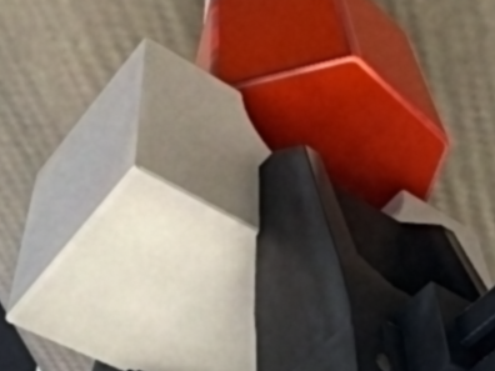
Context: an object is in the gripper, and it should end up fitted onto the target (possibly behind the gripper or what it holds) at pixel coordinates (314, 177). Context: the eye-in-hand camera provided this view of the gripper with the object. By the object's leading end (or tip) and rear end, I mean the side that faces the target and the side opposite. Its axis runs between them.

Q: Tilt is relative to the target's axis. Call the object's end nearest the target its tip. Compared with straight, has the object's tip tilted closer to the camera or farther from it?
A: Closer to the camera.
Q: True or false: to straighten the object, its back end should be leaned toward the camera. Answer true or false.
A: true
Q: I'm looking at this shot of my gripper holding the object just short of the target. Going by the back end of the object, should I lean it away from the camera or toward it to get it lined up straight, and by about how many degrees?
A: Toward the camera, 5°
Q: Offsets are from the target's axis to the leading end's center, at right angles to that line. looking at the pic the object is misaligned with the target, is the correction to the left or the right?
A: to the right
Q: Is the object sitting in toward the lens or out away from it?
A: out
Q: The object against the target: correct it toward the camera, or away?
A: toward the camera
